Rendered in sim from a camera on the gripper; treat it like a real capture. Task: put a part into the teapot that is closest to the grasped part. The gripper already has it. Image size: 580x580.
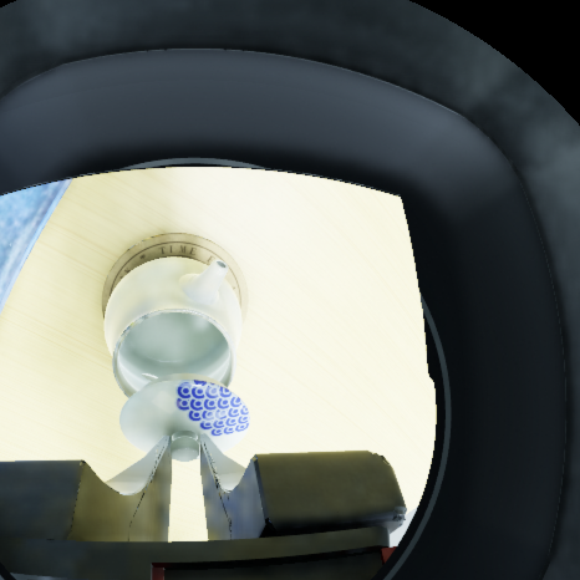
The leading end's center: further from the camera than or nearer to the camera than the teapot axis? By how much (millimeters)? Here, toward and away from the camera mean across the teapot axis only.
Further, 18.1 mm
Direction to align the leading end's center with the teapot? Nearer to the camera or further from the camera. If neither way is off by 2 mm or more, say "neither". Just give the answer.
Nearer
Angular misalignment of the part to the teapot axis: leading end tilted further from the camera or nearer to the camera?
Nearer
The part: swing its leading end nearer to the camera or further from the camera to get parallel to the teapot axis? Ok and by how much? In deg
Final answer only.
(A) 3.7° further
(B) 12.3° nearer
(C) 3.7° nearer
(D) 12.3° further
D
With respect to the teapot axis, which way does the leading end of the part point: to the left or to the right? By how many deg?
Right, 3.4°
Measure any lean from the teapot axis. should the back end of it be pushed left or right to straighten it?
right
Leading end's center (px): (184, 408)
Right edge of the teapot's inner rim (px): (233, 363)
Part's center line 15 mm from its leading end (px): (184, 432)
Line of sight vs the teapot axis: 31.1°
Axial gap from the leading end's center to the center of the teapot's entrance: 10.7 mm
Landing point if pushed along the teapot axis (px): (183, 395)
